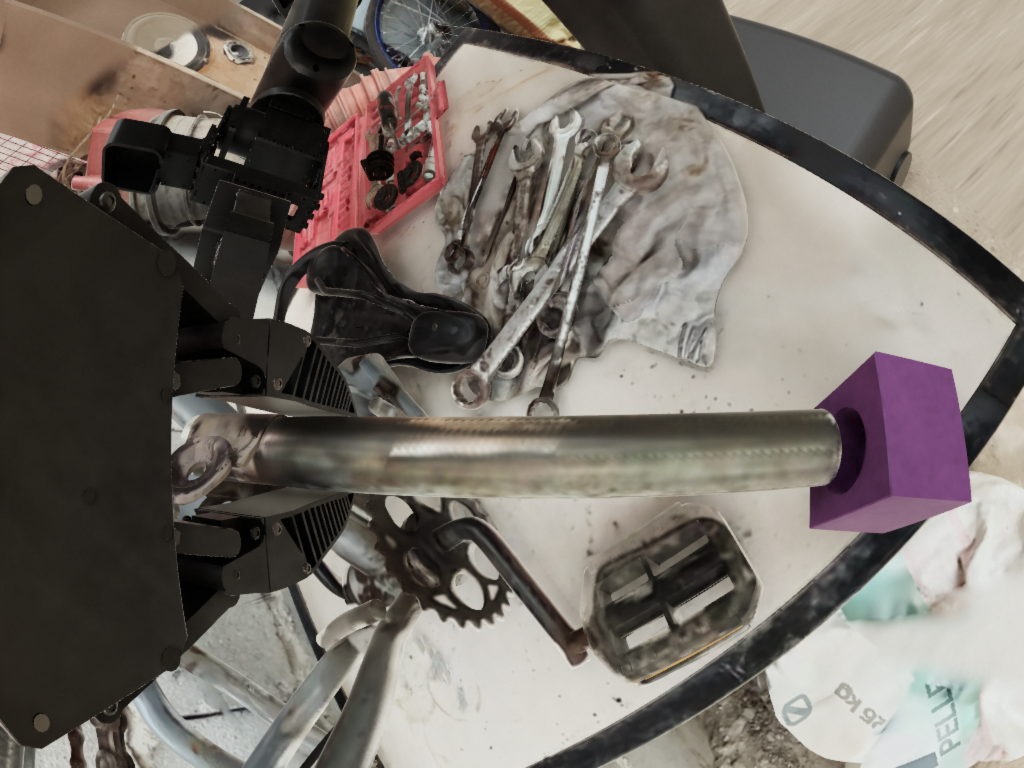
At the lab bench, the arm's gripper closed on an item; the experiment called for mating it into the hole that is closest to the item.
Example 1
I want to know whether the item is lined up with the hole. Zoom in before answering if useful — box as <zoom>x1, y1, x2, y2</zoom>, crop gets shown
<zoom>470, 260, 940, 730</zoom>
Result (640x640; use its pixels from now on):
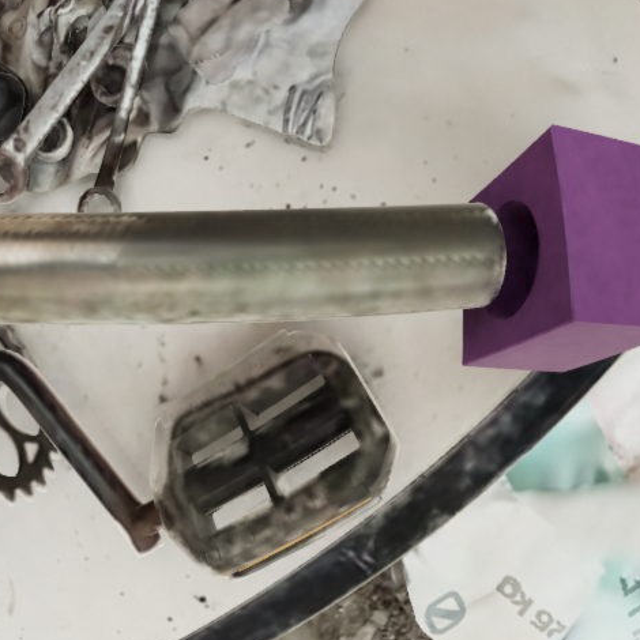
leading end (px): (480, 254)
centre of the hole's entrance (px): (506, 259)
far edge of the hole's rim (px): (479, 256)
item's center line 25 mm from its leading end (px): (398, 260)
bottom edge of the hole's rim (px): (496, 319)
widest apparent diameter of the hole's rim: 120 px
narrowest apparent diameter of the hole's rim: 58 px
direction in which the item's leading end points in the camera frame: [0.99, -0.02, -0.12]
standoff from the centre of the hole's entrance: 8 mm
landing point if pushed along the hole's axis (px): (503, 258)
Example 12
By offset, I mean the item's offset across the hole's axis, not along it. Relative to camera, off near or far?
Far
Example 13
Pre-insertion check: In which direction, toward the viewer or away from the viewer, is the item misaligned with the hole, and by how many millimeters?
Away from the viewer, 2 mm
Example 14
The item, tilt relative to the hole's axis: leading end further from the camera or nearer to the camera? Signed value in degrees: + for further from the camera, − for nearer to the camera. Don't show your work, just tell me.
+2
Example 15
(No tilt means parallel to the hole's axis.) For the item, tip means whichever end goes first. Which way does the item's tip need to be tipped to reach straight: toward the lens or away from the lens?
Toward the lens, by 2°.
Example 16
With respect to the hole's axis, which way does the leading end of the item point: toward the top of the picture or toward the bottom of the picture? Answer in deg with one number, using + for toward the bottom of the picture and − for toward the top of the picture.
-9
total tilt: 9°
